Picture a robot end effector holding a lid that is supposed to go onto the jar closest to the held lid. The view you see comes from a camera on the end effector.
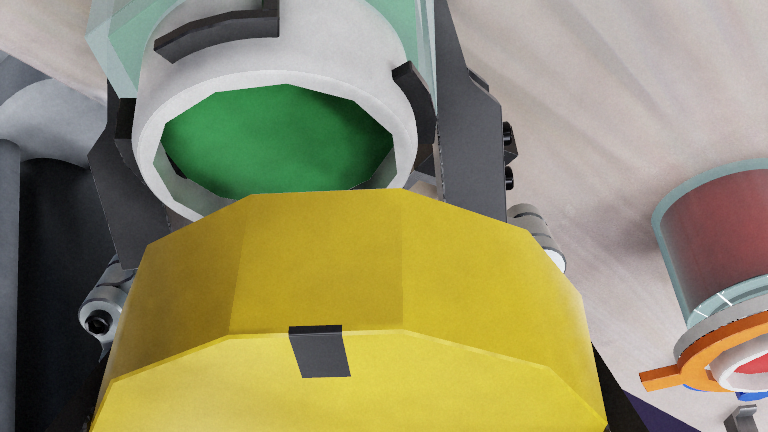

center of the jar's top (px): (278,168)
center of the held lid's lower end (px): (353,332)
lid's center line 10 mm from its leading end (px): (351,399)
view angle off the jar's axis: 52 degrees
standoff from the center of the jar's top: 0.029 m
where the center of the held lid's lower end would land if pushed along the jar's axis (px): (343,167)
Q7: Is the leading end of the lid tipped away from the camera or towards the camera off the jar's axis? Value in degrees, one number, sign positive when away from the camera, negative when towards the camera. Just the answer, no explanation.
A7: 6
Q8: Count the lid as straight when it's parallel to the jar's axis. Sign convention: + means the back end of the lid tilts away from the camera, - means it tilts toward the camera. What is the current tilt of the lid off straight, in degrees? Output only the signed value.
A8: -6
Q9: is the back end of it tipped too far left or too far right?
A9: left
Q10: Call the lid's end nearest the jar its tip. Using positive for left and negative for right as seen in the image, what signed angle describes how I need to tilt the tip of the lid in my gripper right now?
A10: 5°
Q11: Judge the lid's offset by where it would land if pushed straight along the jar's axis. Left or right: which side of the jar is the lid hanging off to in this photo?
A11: right
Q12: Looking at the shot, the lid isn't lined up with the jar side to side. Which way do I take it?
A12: Left
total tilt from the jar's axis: 8 degrees
